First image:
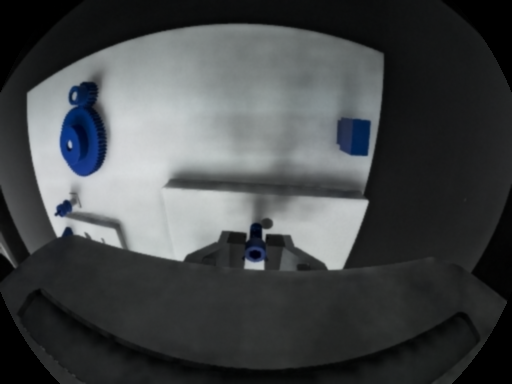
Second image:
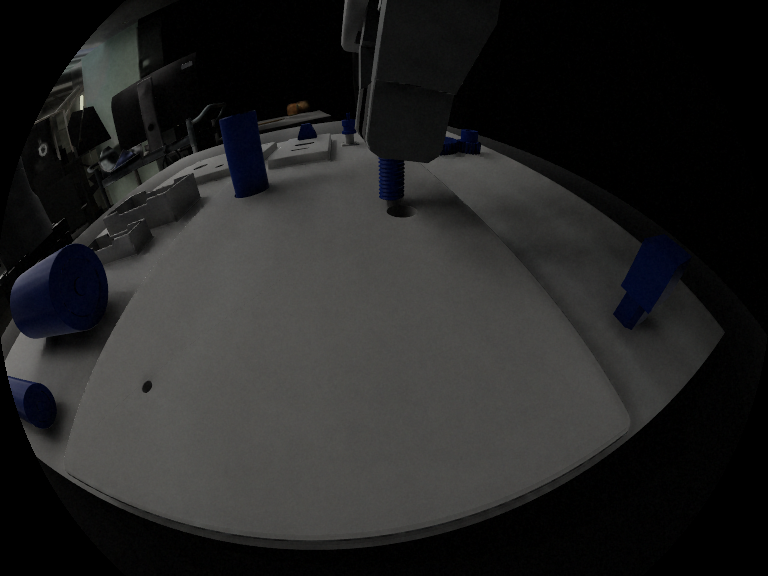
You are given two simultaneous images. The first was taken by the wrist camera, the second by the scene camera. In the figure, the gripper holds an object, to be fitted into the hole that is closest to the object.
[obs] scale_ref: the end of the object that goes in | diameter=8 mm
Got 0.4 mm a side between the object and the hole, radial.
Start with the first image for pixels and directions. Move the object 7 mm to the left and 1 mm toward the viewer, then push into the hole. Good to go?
No. That move goes the wrong way. Shift the object 7 mm to the right and 1 mm toward the viewer. Then push it straight in.
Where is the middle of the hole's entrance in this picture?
(266, 223)
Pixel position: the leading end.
(256, 227)
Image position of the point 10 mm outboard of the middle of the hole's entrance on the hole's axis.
(267, 232)
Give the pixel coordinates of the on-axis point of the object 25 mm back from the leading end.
(255, 250)
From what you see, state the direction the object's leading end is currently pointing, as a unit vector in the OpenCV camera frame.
[0.02, -0.39, 0.92]
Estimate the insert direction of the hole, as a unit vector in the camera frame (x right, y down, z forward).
[0.01, -0.40, 0.91]
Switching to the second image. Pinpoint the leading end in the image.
(391, 196)
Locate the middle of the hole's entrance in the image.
(402, 210)
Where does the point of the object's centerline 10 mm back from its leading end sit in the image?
(391, 166)
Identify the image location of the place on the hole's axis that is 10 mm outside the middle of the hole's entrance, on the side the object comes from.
(402, 179)
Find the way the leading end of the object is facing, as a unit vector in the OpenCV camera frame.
[0.01, 0.77, 0.64]
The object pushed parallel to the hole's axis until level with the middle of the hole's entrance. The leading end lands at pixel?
(391, 202)
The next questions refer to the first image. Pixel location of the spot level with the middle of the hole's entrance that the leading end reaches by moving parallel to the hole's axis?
(256, 225)
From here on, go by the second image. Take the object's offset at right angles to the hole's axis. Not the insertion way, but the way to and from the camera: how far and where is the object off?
7 mm too far from the camera
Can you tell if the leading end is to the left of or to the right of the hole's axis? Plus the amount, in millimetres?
Left, 3 mm
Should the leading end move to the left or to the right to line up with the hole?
Right
